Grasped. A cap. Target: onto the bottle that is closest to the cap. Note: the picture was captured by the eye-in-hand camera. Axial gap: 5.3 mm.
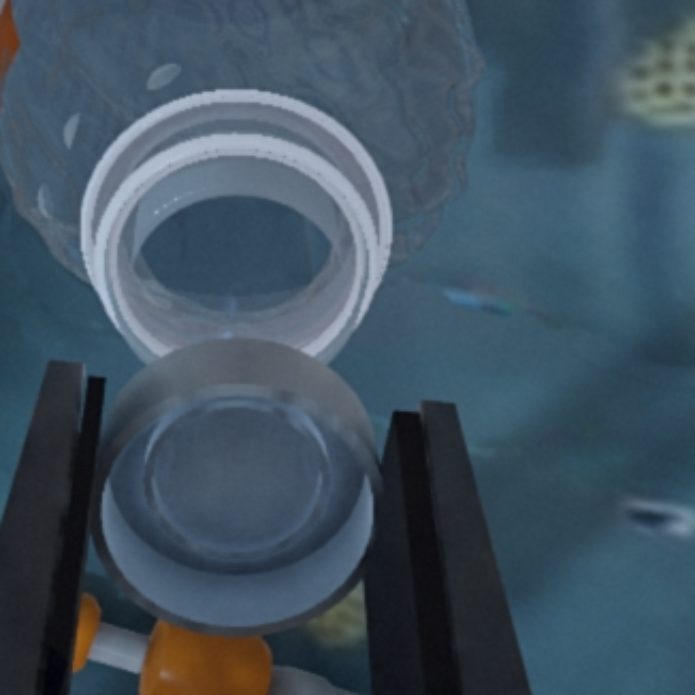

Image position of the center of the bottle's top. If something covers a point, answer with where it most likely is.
(237, 292)
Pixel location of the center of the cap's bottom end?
(236, 458)
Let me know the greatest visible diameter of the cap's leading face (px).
280
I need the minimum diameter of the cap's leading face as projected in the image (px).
240
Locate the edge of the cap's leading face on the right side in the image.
(376, 456)
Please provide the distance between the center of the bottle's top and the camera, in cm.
18.3 cm
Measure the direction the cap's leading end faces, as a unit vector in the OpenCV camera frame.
[0.00, -0.37, 0.93]
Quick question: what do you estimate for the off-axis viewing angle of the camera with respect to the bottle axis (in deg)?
29
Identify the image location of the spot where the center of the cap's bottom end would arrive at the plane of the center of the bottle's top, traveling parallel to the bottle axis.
(236, 434)
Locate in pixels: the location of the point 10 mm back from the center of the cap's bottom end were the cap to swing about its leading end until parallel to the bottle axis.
(237, 509)
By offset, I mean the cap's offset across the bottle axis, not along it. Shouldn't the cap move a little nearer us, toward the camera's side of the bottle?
Yes
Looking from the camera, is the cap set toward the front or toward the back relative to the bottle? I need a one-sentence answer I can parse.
It is set toward the back.
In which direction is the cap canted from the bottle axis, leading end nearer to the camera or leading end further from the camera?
Further
